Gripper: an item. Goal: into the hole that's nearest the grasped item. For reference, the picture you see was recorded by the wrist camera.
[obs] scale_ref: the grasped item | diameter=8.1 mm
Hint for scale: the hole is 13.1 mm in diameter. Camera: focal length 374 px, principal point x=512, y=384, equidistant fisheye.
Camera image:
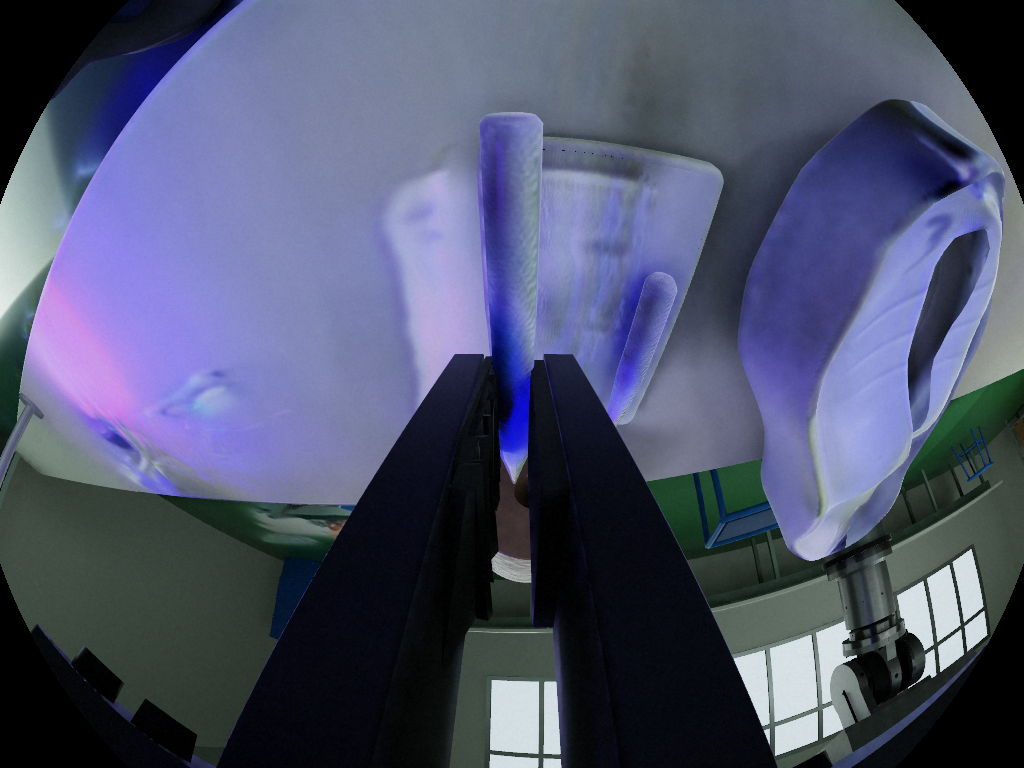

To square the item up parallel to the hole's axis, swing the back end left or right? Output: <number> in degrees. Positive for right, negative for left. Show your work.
Leading end at x=514, y=482
50 mm back along its center line: x=513, y=374
If it were straight, that would be at x=517, y=378
The difference has a component of 4.3 px left
At about 4.92 px/mm, that's 4.3 / 4.92 = 0.9 mm
Its back end leans asin(0.9 / 50) = 1° that way, so its leading end points right
Final answer: 1

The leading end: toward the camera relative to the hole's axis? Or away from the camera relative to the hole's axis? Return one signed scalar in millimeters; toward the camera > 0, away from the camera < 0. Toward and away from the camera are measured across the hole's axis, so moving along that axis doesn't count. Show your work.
Leading end at x=514, y=482, hole at x=532, y=490
Gap along the axis ≈ 13.1 mm
Pushed straight in, it lands at x=513, y=497
Its miss has a component of 8.5 px toward the camera
Scale that way ≈ 2.64 px/mm
Offset = 8.5 / 2.64 = 3.2 mm
Final answer: 3.2

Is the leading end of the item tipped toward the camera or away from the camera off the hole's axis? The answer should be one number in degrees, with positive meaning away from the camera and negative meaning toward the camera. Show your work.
If it were straight, the item would be seen about 24° from end-on
It's seen about 26° from end-on
Its back end leans 26 - 24 = 2° away from the camera, so its leading end points toward the camera
Final answer: -2
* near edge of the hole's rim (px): x=531, y=508
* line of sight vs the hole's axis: 23 degrees
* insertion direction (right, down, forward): [-0.01, 0.64, 0.77]
